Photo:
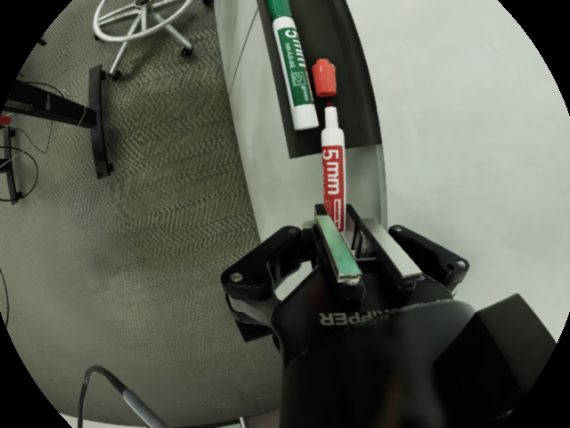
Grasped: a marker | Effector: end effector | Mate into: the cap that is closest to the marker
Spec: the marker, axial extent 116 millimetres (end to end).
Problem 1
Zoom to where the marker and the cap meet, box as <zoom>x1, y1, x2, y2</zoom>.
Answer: <zoom>280, 40, 380, 140</zoom>
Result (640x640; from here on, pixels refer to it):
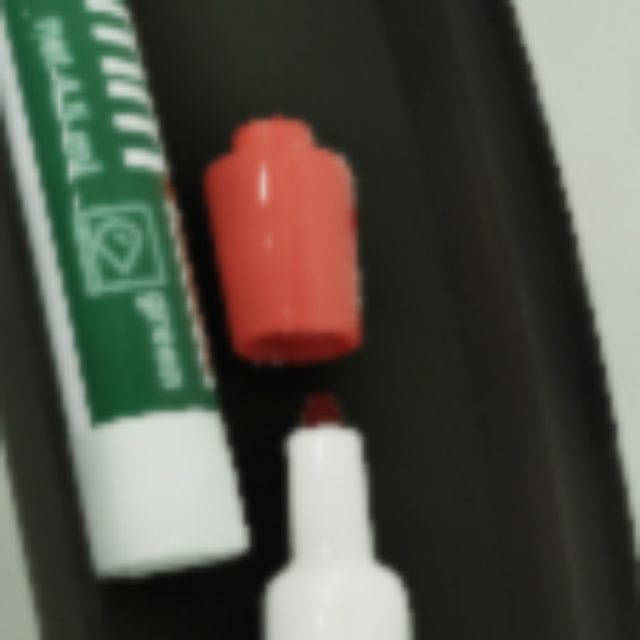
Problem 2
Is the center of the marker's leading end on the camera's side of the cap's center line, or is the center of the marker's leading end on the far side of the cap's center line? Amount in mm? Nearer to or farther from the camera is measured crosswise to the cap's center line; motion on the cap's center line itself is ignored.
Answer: Can't tell exactly from this view: somewhere between 8 mm to the camera's side and 4 mm to the far side. I'd look again from closer, or from another side.
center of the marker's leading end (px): x=320, y=395
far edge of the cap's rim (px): x=299, y=361
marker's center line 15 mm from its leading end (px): x=329, y=514
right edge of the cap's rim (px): x=352, y=344
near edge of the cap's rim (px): x=295, y=332
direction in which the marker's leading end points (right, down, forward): [-0.06, -0.97, -0.25]
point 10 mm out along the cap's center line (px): x=304, y=424
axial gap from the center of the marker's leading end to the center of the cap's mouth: 7 mm
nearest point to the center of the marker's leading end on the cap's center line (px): x=302, y=399
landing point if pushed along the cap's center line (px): x=314, y=342
